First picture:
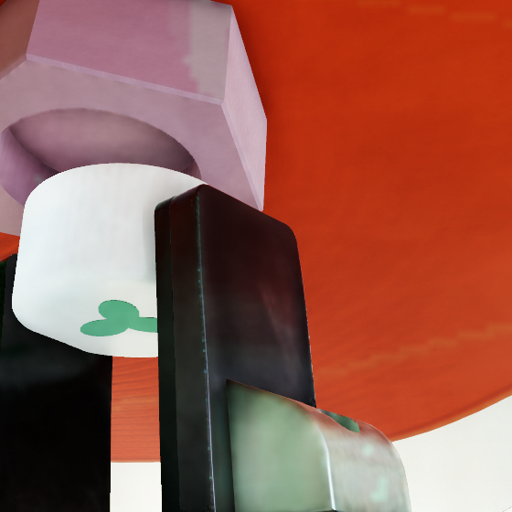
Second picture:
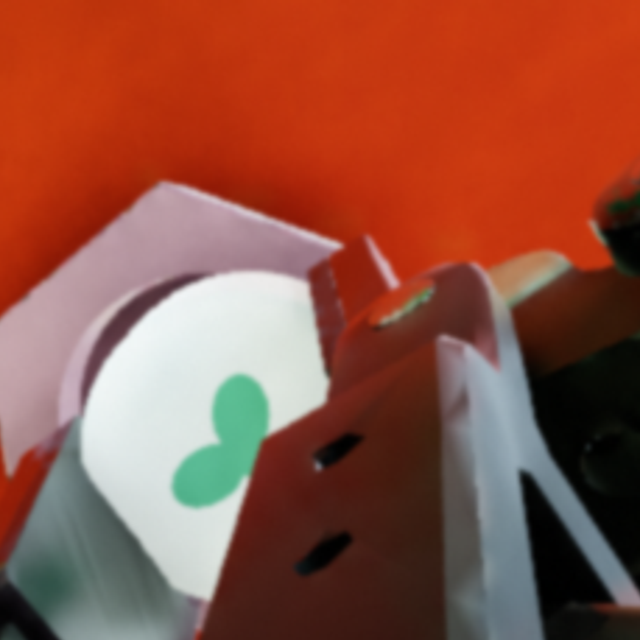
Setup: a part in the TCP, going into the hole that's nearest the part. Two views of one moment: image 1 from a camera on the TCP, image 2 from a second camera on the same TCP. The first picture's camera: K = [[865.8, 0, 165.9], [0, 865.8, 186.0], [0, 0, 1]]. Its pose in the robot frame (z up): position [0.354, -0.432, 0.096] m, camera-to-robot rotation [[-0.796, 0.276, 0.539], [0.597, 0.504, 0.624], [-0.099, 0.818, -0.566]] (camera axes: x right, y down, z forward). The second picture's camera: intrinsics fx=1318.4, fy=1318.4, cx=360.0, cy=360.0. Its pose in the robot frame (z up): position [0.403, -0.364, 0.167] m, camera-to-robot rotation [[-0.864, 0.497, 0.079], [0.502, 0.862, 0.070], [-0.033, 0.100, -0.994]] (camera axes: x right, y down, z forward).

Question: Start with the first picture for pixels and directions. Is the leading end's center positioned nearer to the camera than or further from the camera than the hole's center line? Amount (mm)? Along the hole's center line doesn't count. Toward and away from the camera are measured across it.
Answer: nearer, 3.3 mm
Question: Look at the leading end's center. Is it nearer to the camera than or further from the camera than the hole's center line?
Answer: nearer
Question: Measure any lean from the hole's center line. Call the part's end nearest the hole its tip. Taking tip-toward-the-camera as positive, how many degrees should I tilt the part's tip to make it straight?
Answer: -4 degrees
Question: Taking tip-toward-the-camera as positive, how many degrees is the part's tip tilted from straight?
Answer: 4 degrees
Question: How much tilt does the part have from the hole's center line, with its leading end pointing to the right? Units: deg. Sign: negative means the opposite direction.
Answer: -4
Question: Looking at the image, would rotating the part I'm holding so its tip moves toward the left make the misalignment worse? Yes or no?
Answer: Yes
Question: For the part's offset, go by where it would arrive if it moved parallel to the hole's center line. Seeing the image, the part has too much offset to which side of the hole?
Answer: The right
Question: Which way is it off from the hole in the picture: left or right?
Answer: Right
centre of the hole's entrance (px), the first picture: (96, 176)
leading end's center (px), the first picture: (131, 215)
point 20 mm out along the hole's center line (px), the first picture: (75, 293)
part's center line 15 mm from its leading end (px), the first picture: (124, 313)
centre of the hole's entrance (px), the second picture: (201, 418)
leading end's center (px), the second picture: (253, 414)
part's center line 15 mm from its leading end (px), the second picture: (242, 450)
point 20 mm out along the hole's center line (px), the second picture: (170, 448)
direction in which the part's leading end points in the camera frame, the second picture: [-0.01, -0.18, 0.98]
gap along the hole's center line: 8.0 mm
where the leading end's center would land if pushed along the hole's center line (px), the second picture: (261, 404)
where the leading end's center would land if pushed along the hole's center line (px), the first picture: (138, 170)
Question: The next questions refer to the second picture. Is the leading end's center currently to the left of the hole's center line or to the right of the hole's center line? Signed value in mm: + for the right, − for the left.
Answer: 6.7
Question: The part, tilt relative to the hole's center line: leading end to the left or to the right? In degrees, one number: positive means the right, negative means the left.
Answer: -2
